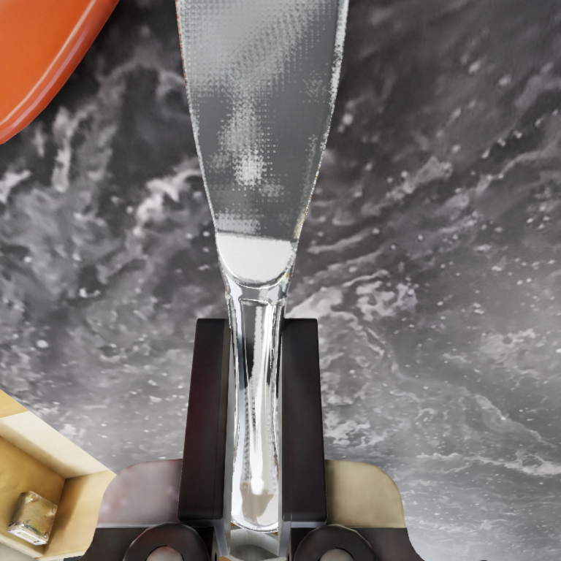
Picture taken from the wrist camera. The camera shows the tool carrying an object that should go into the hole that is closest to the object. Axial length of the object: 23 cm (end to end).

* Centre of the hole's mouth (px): (248, 544)
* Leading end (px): (257, 526)
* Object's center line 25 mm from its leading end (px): (256, 492)
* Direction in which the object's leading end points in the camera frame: [-0.02, 0.71, 0.70]
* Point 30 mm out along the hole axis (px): (243, 505)
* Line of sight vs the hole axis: 18.9°
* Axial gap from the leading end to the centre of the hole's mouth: 1.4 mm
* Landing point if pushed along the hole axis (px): (257, 528)
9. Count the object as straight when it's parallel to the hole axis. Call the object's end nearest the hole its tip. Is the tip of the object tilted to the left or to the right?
The tip is tilted to the left.
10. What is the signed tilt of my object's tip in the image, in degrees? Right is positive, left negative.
-1.7°
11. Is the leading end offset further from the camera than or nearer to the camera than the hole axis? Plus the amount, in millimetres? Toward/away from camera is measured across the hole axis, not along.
4.4 mm further
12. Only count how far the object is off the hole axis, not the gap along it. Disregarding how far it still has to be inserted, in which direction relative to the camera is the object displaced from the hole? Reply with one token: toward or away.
away
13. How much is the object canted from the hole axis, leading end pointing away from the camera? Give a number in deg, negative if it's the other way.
-0.2
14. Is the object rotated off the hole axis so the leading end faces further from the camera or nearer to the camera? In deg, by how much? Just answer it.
0.2° nearer
